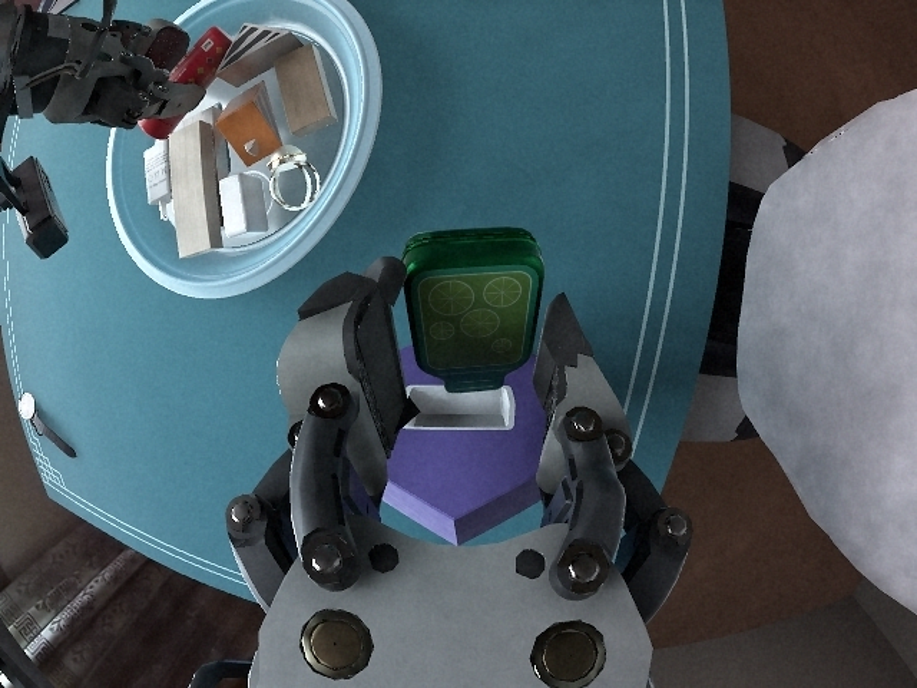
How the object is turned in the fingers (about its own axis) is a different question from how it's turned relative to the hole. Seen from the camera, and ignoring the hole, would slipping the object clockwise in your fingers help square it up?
Yes

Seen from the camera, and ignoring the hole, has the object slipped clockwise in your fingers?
No

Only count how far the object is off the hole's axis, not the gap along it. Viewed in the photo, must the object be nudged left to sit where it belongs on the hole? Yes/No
Yes

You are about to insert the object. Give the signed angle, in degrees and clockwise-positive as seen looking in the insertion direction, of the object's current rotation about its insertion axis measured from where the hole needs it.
-6°
